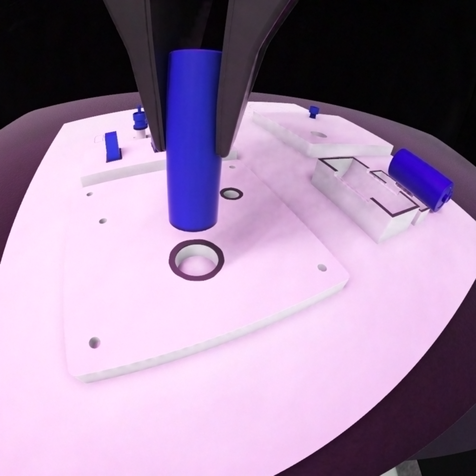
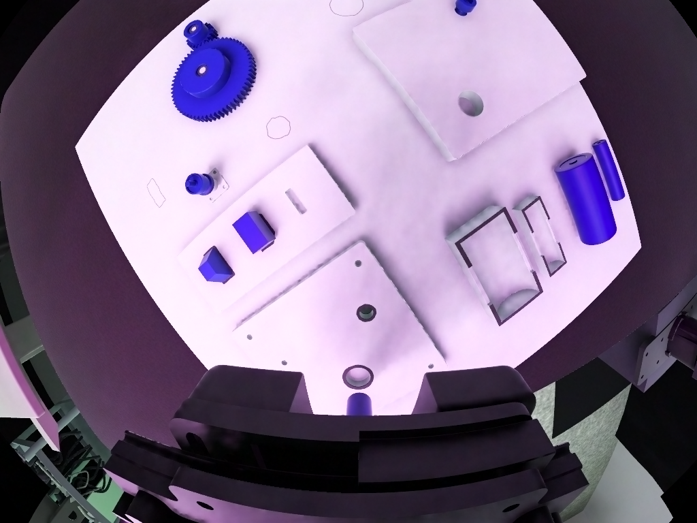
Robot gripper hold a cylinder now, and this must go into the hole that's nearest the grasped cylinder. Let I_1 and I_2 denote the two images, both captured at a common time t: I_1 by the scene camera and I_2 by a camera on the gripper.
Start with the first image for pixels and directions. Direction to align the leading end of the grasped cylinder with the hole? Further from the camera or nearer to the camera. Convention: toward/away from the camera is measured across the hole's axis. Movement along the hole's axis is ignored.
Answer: further

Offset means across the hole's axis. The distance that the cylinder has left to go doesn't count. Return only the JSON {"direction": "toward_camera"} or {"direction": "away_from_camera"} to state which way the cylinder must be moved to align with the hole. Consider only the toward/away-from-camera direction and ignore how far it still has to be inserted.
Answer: {"direction": "away_from_camera"}

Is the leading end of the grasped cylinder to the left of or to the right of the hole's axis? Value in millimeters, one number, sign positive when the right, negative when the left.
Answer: -0.7

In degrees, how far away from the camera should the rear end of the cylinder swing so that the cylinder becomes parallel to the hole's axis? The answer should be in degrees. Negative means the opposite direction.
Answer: -7

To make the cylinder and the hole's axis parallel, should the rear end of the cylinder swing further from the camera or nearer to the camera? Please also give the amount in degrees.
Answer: nearer, 7°
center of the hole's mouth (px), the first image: (196, 258)
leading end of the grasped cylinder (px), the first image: (193, 219)
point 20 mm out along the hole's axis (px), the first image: (195, 218)
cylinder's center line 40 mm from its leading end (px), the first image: (197, 86)
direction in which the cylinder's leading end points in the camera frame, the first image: [-0.10, 0.80, 0.59]
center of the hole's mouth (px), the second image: (358, 377)
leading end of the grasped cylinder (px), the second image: (359, 402)
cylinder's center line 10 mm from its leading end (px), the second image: (359, 410)
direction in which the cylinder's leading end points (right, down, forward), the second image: [0.04, -0.09, 1.00]
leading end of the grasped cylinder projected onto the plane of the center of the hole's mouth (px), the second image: (358, 381)
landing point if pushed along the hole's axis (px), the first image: (195, 265)
